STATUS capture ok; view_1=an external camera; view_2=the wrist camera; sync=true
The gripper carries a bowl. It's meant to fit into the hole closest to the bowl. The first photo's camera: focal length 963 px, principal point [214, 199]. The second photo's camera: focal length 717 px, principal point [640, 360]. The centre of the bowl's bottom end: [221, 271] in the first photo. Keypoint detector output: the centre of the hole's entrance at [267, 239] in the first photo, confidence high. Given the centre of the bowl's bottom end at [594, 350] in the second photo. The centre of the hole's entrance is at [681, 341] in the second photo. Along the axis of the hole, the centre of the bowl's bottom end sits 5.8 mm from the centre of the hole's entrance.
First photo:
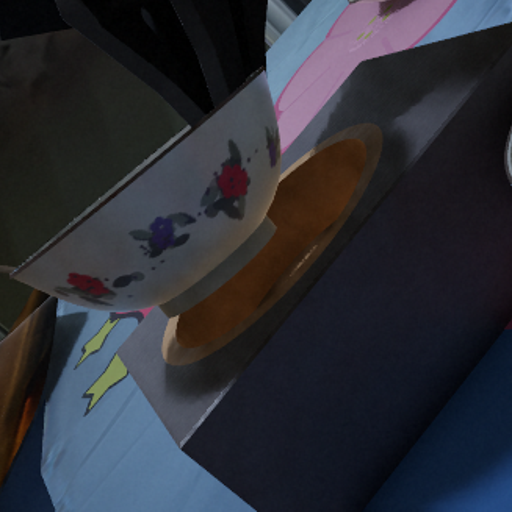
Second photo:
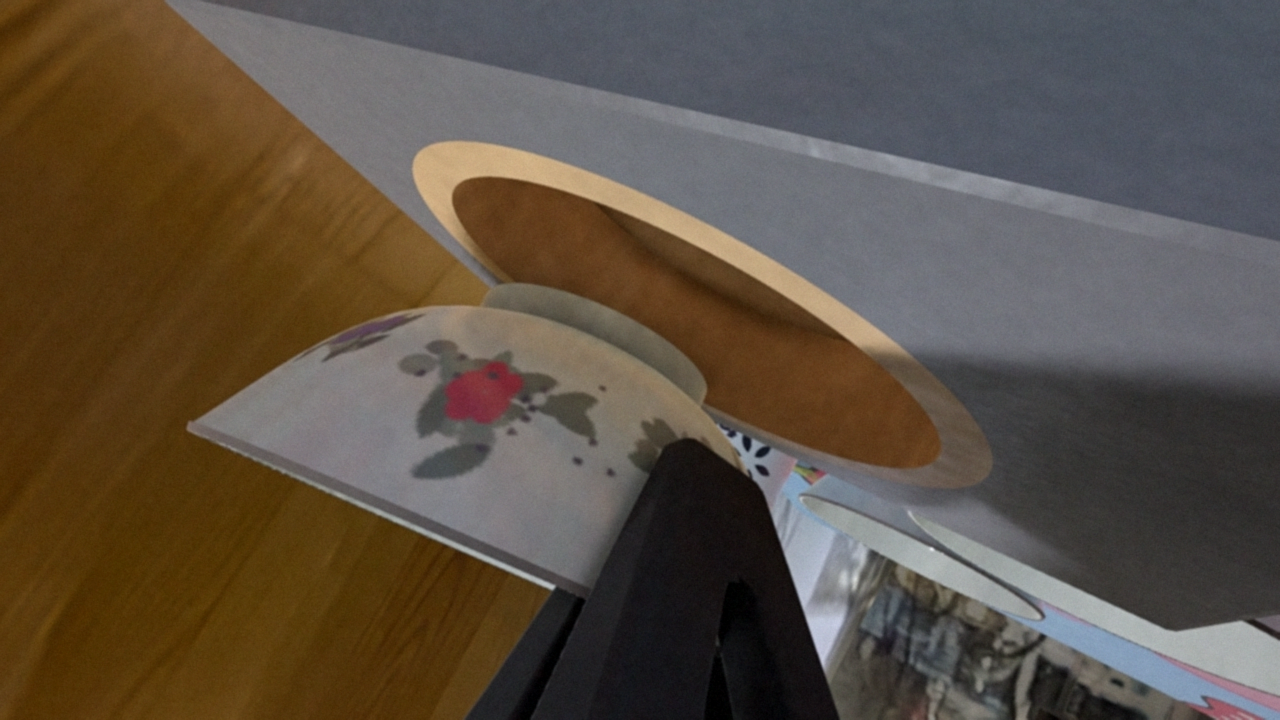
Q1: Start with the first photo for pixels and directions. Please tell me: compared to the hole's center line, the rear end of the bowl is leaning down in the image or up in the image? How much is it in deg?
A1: Up, 9°
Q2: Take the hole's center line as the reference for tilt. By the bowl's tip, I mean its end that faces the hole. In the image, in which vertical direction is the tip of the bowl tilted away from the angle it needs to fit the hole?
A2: Down
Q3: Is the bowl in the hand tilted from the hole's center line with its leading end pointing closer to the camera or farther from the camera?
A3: Closer
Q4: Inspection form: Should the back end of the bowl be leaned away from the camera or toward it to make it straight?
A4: The back end should be leaned 6° toward the camera.
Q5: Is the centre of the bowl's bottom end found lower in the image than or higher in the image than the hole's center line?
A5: Lower
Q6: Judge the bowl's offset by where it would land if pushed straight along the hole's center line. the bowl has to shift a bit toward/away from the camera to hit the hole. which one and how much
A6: away, 6.5 mm
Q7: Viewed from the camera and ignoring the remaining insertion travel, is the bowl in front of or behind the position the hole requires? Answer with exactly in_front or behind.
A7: in_front
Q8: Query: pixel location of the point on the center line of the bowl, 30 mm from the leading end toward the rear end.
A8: [153, 189]
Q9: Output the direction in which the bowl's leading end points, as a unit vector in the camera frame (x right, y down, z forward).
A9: [0.64, 0.77, 0.09]
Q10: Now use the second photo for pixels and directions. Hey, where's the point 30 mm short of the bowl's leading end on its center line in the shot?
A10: [516, 519]
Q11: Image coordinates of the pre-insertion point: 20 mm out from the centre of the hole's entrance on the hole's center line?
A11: [616, 457]
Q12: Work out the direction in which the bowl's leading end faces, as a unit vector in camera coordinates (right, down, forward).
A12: [0.37, -0.87, 0.33]
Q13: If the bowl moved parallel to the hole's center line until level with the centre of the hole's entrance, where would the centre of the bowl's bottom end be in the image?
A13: [611, 321]
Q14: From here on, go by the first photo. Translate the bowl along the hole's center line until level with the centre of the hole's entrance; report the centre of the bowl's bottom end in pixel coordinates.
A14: [236, 284]
